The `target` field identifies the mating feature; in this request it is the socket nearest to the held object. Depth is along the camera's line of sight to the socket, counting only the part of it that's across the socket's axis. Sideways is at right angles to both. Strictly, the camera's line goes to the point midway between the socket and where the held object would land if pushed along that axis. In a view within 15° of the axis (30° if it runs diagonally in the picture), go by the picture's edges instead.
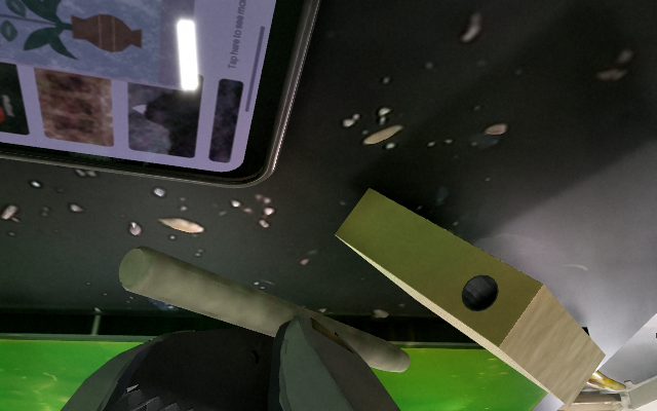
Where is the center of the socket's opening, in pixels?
[479, 292]
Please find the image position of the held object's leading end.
[405, 363]
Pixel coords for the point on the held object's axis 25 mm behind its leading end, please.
[338, 339]
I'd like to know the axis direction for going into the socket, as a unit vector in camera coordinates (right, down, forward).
[0.57, 0.48, 0.67]
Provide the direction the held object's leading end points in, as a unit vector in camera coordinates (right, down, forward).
[0.57, 0.35, 0.75]
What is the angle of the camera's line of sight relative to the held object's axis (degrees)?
30
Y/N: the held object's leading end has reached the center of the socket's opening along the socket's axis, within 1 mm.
No
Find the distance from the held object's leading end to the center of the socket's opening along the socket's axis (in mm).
11.1
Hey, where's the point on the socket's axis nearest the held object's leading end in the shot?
[457, 272]
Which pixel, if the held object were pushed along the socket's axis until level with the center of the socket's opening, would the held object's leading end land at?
[430, 379]
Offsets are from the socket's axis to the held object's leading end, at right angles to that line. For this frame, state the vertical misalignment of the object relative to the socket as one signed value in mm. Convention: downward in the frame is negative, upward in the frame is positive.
-21.7 mm
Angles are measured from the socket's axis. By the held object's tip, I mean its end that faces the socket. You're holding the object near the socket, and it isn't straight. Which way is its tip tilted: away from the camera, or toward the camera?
away
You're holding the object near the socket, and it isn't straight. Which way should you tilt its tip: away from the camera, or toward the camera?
toward
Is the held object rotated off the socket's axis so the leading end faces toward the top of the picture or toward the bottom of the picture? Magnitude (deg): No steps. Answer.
6° up
